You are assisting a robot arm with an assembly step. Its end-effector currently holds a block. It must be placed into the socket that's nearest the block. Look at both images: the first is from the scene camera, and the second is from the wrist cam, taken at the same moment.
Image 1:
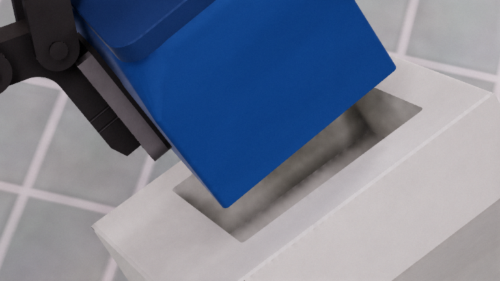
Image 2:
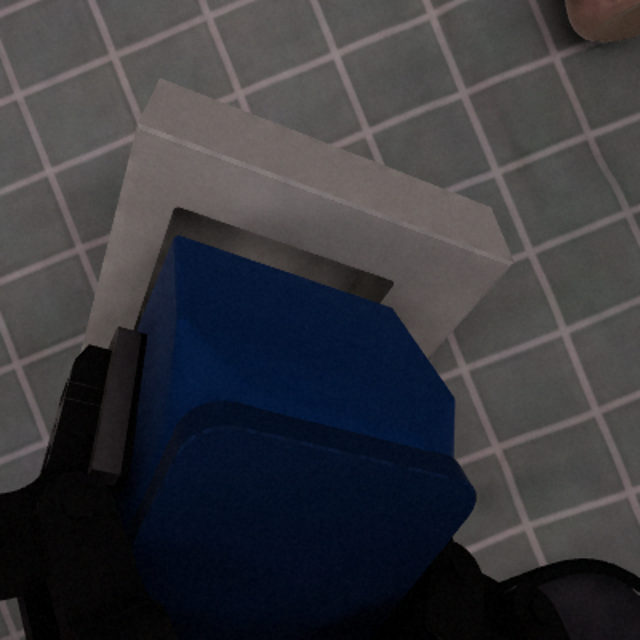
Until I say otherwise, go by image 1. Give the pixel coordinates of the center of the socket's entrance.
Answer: (291, 151)
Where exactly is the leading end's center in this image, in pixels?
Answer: (262, 90)
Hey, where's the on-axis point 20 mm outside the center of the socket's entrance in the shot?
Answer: (258, 97)
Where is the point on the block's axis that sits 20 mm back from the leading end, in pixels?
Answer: (230, 45)
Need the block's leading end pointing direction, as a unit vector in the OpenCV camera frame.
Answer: [0.46, 0.63, 0.63]
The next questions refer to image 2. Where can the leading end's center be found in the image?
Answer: (244, 369)
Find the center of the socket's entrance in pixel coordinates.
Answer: (249, 322)
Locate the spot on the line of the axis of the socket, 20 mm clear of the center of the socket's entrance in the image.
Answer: (243, 373)
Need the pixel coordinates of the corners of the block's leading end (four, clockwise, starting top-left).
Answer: (175, 233), (395, 308), (296, 471), (97, 428)
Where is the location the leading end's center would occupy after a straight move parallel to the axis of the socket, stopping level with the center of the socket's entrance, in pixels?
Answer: (250, 311)
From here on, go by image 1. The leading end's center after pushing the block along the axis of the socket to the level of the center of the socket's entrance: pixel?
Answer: (300, 151)
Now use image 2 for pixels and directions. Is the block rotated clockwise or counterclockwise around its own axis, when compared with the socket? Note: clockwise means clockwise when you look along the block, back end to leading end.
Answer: Clockwise
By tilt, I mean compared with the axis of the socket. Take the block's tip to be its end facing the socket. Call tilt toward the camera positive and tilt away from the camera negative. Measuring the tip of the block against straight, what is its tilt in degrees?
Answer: -14°
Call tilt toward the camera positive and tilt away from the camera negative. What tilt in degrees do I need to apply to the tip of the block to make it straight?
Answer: +14°
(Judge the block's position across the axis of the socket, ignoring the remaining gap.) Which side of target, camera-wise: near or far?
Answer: Near.
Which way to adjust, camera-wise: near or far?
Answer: Far.
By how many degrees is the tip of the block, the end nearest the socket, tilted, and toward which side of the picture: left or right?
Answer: 11° to the left
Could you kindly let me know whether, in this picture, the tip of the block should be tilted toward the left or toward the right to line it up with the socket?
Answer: The tip should be tilted toward the right.
